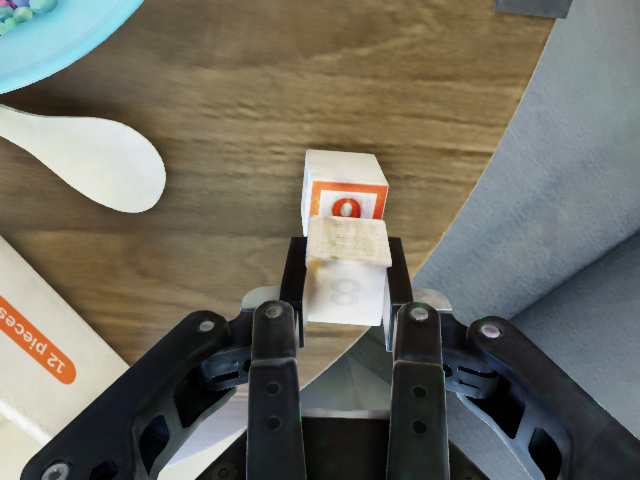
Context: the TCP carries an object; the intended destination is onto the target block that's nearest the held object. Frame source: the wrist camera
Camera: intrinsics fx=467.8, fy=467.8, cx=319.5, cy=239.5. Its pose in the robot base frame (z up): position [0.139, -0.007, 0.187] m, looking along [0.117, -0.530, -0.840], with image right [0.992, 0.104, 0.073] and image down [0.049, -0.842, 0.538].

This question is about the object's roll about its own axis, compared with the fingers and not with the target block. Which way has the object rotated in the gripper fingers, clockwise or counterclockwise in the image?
Clockwise

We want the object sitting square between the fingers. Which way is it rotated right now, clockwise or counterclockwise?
Right now it's rotated clockwise, by 5°.

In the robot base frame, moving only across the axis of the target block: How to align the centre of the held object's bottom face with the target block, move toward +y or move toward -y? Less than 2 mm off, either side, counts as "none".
+y

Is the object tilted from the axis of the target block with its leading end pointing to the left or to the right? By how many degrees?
right, 6°

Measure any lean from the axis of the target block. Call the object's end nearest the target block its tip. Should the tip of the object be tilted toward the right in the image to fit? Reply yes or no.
no

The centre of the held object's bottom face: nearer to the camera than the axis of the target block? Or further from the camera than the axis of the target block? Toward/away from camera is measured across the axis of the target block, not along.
further

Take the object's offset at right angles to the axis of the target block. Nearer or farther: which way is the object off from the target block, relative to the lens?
Farther

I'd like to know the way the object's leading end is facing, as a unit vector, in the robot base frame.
[0.10, 0.03, -0.99]

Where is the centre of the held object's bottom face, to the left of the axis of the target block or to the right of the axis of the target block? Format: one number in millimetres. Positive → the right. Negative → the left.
-3.3

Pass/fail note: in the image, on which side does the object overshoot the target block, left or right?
Left

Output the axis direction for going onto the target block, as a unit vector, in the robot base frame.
[0.00, 0.00, -1.00]

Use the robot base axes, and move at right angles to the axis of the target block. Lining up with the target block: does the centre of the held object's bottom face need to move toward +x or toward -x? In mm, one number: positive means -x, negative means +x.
0.5

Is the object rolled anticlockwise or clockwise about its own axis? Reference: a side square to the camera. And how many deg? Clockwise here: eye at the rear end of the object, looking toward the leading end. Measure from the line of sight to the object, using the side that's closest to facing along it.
clockwise, 6°

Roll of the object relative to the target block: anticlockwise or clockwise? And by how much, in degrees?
anticlockwise, 2°

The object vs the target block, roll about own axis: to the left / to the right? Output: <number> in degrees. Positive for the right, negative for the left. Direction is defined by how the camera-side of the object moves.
-2
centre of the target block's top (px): [345, 216]
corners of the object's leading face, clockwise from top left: [309, 212], [385, 218], [374, 278], [305, 273]
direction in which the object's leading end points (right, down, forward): [0.03, -0.55, 0.83]
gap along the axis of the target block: 3.3 mm
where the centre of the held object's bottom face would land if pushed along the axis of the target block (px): [342, 242]
